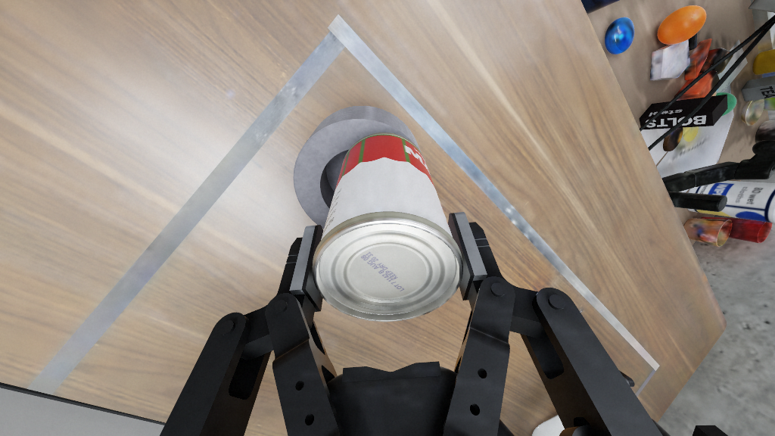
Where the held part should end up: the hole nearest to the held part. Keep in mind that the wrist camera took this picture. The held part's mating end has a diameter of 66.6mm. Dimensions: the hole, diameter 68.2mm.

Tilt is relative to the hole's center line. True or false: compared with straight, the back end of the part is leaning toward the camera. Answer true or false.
false
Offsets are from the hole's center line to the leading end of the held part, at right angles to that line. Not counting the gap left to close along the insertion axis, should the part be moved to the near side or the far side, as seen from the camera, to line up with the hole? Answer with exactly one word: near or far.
far
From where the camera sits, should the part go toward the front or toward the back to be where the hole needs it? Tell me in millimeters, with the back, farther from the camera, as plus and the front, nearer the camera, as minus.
+14 mm
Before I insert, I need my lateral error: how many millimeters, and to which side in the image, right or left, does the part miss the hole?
17 mm, right
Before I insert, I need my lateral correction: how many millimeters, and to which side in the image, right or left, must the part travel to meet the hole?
17 mm, left
